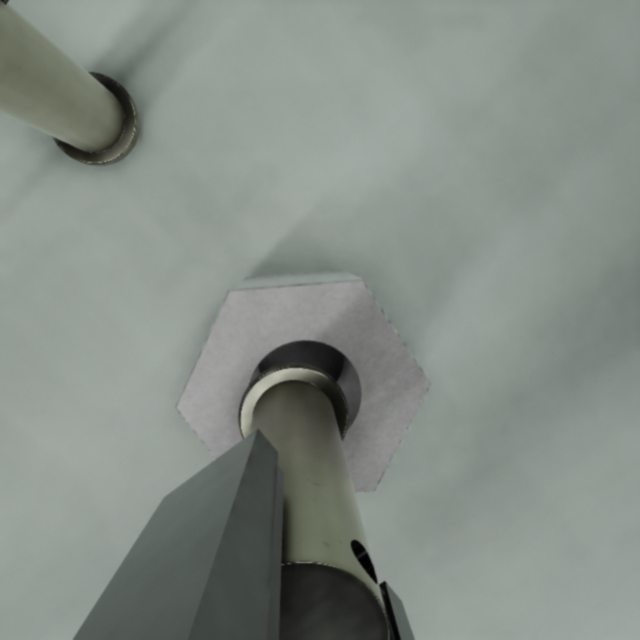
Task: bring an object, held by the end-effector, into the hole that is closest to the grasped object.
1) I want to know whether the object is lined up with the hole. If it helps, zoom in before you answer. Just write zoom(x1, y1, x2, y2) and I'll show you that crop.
zoom(80, 250, 470, 640)
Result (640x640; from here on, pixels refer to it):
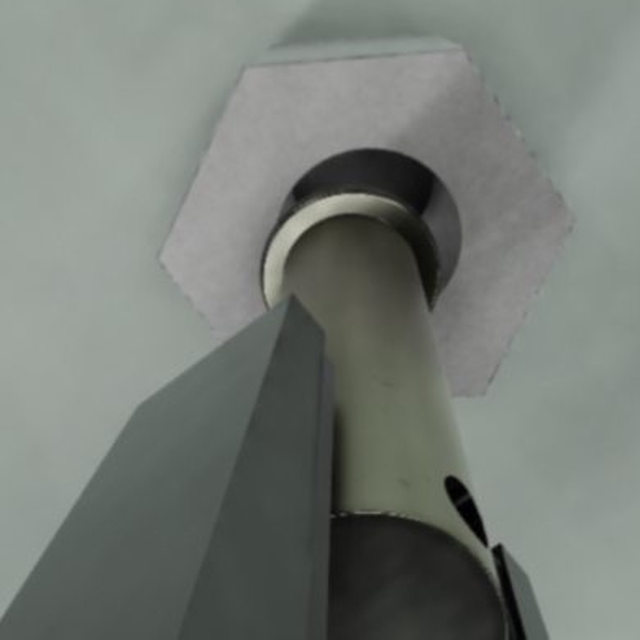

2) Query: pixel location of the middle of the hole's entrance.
[369, 239]

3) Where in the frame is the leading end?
[351, 269]

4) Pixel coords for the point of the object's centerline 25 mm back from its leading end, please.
[352, 349]

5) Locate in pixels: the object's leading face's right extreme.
[439, 262]

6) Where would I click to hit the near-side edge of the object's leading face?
[344, 183]

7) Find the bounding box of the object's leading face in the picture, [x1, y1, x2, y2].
[261, 183, 438, 351]

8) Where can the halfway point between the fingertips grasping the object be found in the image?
[340, 502]

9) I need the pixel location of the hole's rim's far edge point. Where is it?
[375, 327]

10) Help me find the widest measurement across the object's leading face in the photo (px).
178

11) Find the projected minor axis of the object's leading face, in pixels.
167

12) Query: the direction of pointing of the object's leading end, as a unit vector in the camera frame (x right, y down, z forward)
[-0.06, -0.17, 0.98]

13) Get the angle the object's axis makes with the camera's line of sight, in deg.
22

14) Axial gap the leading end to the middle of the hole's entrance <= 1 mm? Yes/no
Yes

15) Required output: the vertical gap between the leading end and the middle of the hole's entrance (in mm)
0.5

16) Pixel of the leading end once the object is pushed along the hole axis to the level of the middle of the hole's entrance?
[351, 268]

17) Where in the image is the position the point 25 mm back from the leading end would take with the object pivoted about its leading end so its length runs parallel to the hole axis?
[353, 347]

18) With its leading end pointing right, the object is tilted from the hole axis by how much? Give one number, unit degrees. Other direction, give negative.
0

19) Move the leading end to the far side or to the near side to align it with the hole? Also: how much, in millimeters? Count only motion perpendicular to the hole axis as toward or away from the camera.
4.2 mm to the near side

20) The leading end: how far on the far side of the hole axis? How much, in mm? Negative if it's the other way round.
4.2
